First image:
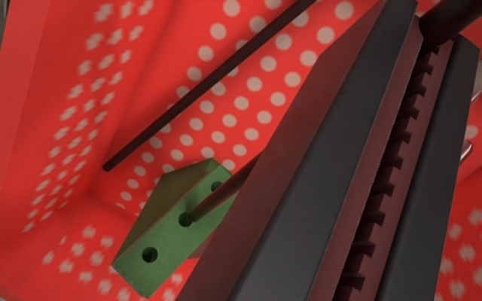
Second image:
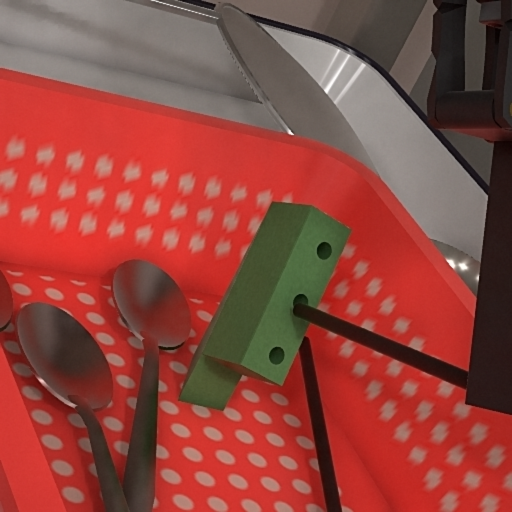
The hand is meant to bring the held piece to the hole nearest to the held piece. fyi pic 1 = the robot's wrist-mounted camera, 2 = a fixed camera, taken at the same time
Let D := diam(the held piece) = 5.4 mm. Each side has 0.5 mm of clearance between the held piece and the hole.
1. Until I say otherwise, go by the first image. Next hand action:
Tilt the held piece's tail end 2° left and 6° down in the image, pivoting on its leading end. Move the held piece 2.9 mm left and 1.3 mm down in the image. Then push it straight in.
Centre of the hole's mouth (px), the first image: [185, 219]
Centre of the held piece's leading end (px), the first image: [193, 216]
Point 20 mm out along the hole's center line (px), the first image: [197, 213]
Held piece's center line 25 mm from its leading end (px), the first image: [213, 201]
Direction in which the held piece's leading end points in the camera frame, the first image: [-0.38, 0.36, 0.85]
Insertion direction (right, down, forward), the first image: [-0.35, 0.27, 0.90]
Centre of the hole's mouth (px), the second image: [300, 302]
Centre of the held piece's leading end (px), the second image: [299, 309]
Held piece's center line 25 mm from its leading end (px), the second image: [338, 326]
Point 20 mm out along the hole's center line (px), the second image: [332, 309]
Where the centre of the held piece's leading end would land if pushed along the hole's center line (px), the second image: [294, 308]
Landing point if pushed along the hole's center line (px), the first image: [192, 216]
